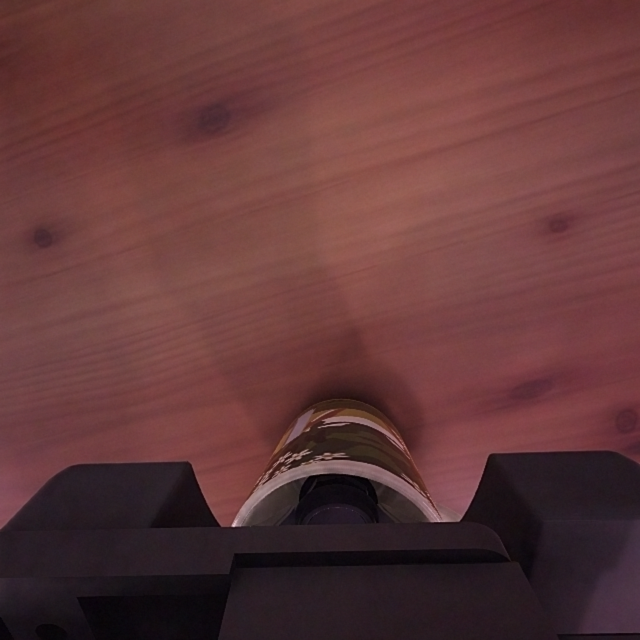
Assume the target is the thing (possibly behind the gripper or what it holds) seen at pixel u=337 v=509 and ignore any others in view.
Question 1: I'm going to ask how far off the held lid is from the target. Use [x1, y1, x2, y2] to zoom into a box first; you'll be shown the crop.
[240, 430, 400, 590]
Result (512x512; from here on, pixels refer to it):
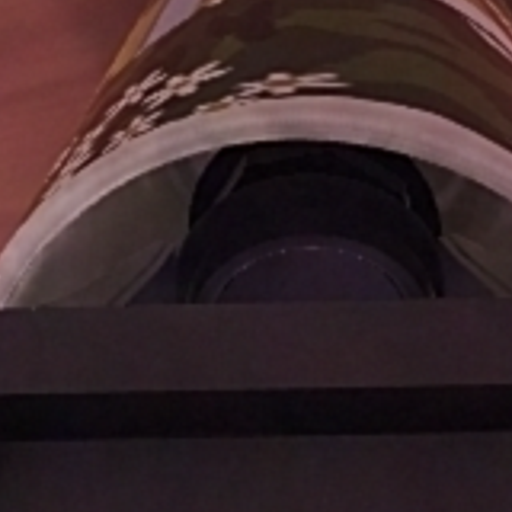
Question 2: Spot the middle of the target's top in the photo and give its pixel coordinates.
(311, 253)
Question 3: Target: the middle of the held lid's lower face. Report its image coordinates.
(309, 285)
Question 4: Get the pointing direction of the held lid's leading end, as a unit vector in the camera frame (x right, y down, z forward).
[0.01, -0.27, 0.96]
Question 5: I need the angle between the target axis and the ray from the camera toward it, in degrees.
36°
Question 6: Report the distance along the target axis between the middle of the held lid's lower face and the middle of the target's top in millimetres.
5 mm
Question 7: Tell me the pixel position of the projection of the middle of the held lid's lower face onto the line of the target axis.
(310, 278)
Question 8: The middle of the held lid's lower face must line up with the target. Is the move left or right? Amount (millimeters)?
0 mm
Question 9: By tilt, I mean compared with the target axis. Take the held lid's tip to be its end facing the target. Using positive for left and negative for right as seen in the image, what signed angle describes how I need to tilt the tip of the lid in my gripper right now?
-5°
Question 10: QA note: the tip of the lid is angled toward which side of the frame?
Left
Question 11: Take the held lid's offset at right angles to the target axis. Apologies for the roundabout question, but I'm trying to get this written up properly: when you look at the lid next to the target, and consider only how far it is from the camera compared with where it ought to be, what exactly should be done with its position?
Move it closer to the camera
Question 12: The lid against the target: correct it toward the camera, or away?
toward the camera
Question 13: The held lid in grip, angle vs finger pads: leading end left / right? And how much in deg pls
Unclear from this view: somewhere between 32° left and 9° right. A closer look or another angle would help.
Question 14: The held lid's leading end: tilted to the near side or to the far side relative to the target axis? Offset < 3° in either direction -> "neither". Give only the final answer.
Near side
